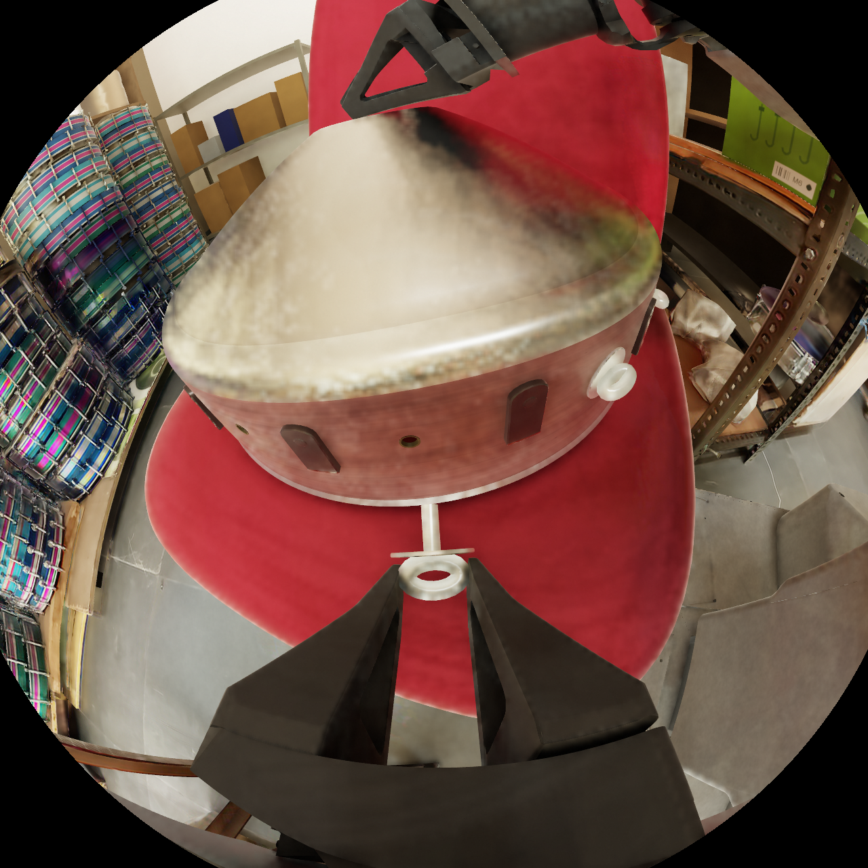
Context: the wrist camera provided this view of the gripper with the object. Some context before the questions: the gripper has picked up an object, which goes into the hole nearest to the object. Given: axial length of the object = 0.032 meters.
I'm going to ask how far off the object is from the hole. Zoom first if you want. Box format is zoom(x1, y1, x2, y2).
zoom(330, 370, 550, 590)
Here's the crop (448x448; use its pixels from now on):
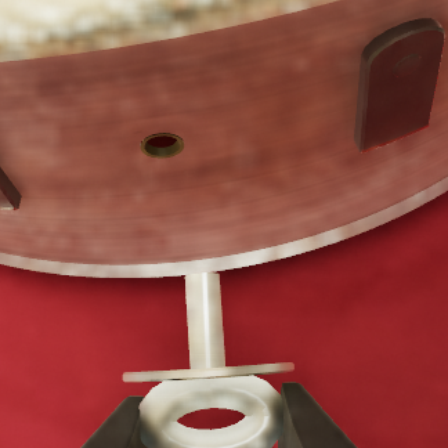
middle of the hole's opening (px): [162, 146]
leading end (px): [202, 275]
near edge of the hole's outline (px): [161, 137]
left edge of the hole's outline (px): [144, 148]
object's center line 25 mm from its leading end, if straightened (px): [215, 427]
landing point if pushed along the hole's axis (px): [191, 146]

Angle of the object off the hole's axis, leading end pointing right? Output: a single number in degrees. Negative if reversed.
1.1

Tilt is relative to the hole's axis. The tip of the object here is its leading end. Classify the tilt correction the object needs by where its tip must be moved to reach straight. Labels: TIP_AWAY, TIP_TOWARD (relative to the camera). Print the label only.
TIP_AWAY
